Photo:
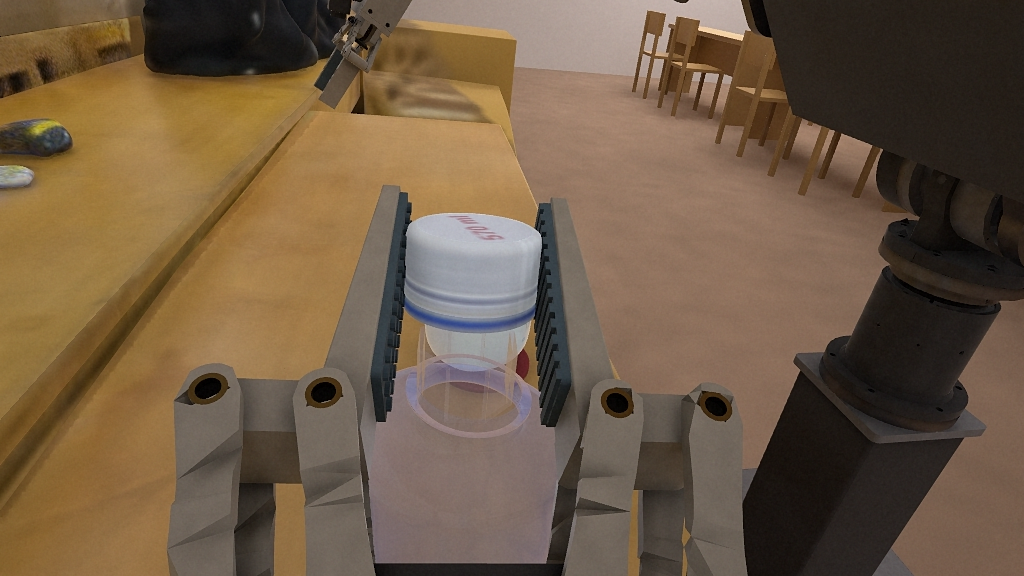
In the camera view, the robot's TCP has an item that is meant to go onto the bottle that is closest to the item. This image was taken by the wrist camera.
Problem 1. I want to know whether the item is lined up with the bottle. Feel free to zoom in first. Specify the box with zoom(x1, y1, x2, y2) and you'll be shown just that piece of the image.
zoom(370, 160, 640, 430)
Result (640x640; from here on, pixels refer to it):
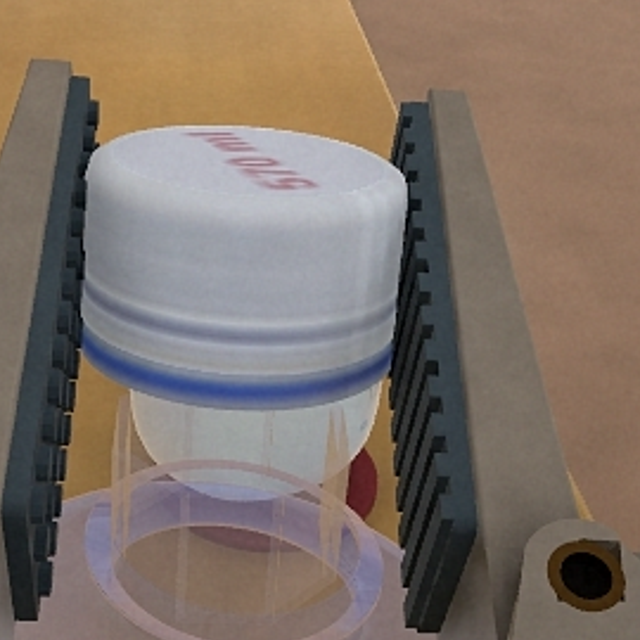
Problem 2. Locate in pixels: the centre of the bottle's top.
[231, 427]
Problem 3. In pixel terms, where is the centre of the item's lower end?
[237, 346]
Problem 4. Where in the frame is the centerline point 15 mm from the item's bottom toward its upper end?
[246, 213]
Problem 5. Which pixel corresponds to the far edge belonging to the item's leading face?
[240, 293]
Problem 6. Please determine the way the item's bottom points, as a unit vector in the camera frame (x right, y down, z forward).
[-0.09, 0.94, 0.34]
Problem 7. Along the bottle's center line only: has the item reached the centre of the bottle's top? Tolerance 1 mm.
no
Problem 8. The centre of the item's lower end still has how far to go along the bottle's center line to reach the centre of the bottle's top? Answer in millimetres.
12.2 mm
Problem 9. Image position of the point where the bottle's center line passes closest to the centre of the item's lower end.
[236, 336]
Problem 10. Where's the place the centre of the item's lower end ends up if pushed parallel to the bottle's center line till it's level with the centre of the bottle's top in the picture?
[231, 438]
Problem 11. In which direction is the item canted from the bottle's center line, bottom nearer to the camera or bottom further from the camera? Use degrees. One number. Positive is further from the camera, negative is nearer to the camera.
-9.4
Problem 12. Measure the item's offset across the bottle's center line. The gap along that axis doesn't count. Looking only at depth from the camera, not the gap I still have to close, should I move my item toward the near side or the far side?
Toward the far side.
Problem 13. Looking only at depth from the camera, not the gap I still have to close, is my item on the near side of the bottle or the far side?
It's on the near side.
